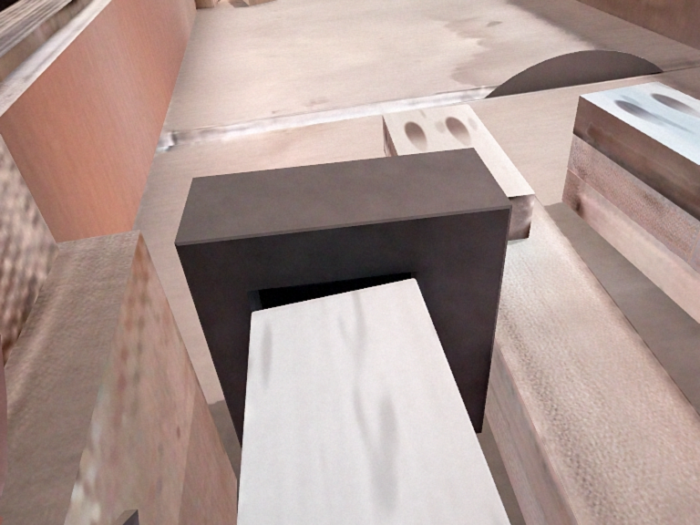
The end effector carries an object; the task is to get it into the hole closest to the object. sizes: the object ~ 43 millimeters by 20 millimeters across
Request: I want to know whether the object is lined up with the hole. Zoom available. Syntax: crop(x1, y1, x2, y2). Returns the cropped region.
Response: crop(90, 105, 510, 525)
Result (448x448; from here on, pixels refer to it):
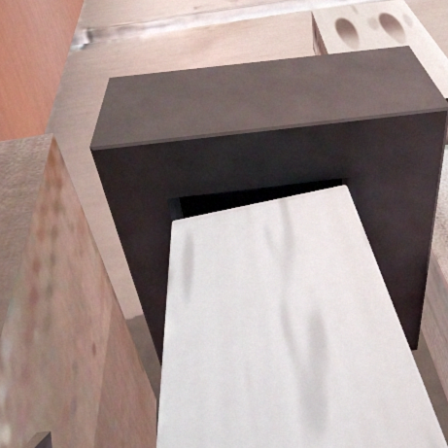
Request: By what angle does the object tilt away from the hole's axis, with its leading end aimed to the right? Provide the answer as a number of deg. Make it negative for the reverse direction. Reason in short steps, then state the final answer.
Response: Leading end at [266, 233]
30 mm back along its center line: [280, 325]
If it were straight, that would be at [279, 332]
The difference has a component of 2.5 px to the right
At about 4.85 px/mm, that's 2.5 / 4.85 = 0.5 mm
Its back end leans asin(0.5 / 30) = 1° that way, so its leading end points to the left
Final answer: -1
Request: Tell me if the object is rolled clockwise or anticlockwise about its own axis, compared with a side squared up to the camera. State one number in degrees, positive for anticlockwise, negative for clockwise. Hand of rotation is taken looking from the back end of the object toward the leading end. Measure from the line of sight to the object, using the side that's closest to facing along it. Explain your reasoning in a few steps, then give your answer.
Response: Across its leading end, its midline runs from [182, 251] to [350, 215]
Square to the camera, that would run from [181, 247] to [351, 220]
So it's rolled about 4° anticlockwise
Final answer: 4
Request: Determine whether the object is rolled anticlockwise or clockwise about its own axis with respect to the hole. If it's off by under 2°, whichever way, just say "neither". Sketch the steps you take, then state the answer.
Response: Across its leading end, its midline runs from [182, 251] to [350, 215]
Matched to the hole, that would run from [180, 244] to [351, 222]
So it's rolled about 6° anticlockwise
Final answer: Anticlockwise
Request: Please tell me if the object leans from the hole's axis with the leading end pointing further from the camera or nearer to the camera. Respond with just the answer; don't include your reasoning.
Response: Further
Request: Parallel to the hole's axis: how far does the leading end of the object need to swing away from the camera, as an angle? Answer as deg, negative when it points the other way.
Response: -4
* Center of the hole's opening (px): [265, 223]
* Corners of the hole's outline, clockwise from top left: [166, 198], [356, 176], [354, 245], [182, 266]
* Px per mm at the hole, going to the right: 3.9
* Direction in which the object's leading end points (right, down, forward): [-0.11, -0.53, 0.84]
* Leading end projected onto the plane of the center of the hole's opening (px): [265, 222]
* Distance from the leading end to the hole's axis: 0.2 mm
